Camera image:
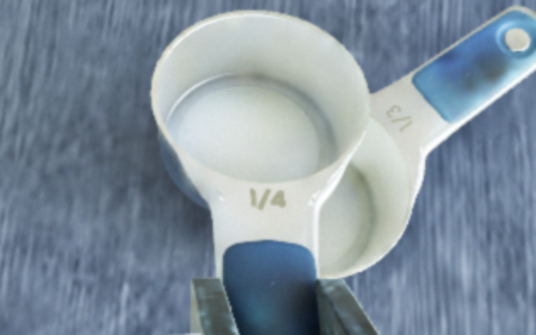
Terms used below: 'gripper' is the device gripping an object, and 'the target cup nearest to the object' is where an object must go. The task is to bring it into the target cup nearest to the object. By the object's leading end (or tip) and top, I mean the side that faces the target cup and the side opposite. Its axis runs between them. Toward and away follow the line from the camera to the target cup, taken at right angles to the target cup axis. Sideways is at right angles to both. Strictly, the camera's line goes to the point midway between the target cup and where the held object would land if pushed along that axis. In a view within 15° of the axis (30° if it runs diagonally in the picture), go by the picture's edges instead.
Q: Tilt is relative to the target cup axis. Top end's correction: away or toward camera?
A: toward
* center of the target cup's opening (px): [314, 182]
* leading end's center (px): [248, 144]
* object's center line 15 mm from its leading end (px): [255, 114]
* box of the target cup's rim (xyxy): [221, 97, 409, 274]
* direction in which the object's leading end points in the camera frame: [-0.02, 0.41, 0.91]
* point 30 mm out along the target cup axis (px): [337, 146]
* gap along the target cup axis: 18.4 mm
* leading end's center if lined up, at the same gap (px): [327, 161]
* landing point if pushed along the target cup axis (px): [241, 167]
